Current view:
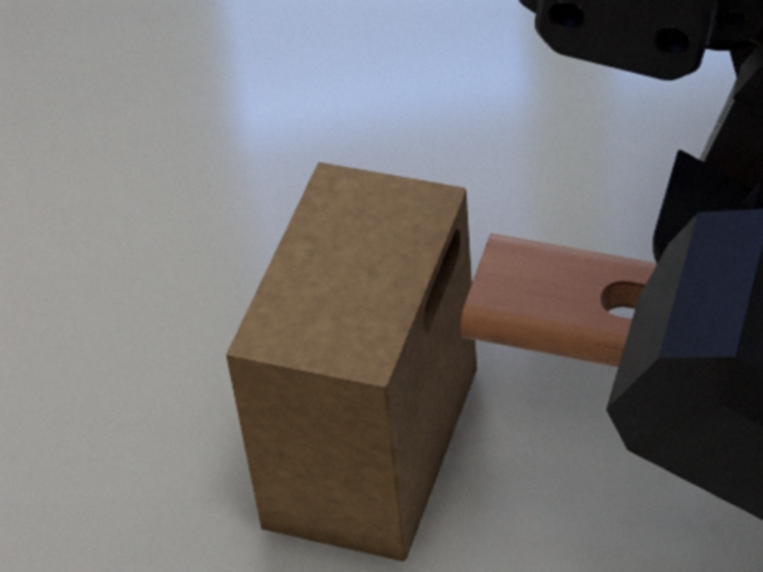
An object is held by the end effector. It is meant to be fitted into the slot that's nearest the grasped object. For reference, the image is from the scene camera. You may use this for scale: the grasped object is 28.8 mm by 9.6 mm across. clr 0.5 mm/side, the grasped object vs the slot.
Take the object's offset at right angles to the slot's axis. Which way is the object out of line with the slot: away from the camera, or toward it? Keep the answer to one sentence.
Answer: It is out of line toward the camera.

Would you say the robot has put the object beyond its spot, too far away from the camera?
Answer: No
